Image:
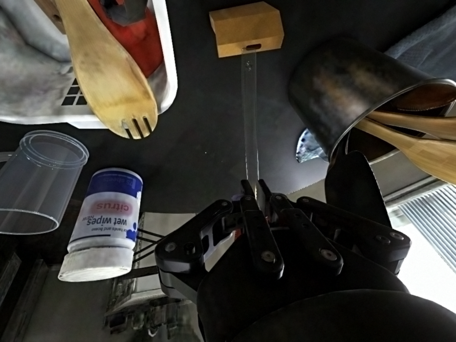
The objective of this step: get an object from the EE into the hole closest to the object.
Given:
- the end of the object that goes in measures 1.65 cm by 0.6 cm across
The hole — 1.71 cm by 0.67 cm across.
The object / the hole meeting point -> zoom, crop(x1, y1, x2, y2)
crop(200, 20, 300, 120)
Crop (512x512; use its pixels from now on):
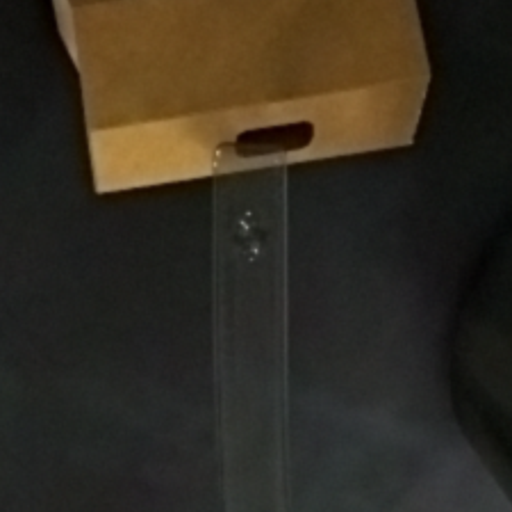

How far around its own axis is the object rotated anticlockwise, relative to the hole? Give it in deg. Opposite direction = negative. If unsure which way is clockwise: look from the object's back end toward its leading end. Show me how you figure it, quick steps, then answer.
Across its leading end, its midline runs from (214, 148) to (285, 152)
Matched to the hole, that would run from (213, 152) to (285, 148)
So it's rolled about 7° clockwise
Answer: -7

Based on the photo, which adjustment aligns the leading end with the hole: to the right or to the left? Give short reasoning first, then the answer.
Leading end at (249, 150), hole at (274, 140)
Gap along the axis ≈ 1.5 mm
Pushed straight in, it lands at (248, 144)
Its miss has a component of 25.9 px to the left
Scale that way ≈ 4.85 px/mm
Offset = 25.9 / 4.85 = 5.3 mm
Answer: Right

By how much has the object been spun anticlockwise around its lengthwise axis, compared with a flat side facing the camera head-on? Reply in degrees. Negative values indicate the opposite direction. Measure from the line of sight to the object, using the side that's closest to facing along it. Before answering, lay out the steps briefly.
Across its leading end, its midline runs from (214, 148) to (285, 152)
Square to the camera, that would run from (213, 154) to (286, 146)
So it's rolled about 12° clockwise
Answer: -12

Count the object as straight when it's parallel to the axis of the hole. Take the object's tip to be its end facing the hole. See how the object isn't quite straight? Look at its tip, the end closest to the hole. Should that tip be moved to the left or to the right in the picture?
Left
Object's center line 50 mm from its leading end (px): (254, 370)
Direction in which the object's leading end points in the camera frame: [-0.01, -0.99, 0.10]
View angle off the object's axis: 48°
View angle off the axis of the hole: 45°
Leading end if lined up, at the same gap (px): (274, 145)
